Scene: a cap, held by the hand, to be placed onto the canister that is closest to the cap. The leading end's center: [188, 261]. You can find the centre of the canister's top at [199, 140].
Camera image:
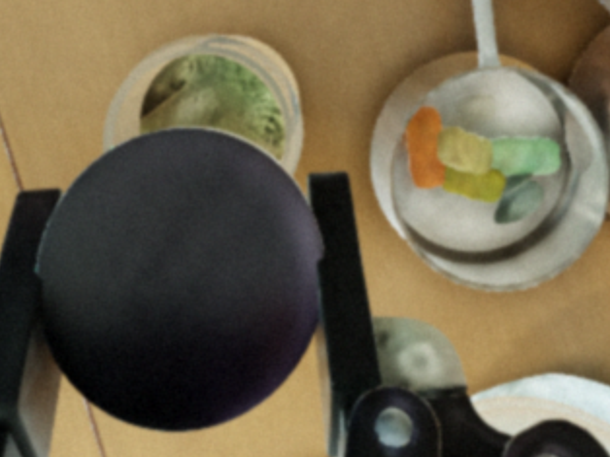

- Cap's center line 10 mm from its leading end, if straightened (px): [179, 279]

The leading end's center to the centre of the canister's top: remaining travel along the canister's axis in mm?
Unclear when looking along the axis: about 22 to 39 mm. A side view would settle it.

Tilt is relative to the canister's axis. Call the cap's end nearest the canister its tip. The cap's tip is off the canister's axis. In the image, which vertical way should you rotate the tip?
Up

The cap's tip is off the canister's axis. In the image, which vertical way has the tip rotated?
Down
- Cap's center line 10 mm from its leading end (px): [182, 273]

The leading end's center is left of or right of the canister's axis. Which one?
Right

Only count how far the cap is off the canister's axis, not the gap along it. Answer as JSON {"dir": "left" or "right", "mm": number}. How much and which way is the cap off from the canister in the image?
{"dir": "right", "mm": 1.2}
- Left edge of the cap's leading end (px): [53, 262]

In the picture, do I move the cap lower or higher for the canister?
Move it higher in the picture.

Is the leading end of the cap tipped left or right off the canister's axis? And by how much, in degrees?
2 deg left

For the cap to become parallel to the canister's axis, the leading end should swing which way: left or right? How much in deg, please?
2 deg right
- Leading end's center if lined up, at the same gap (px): [182, 159]
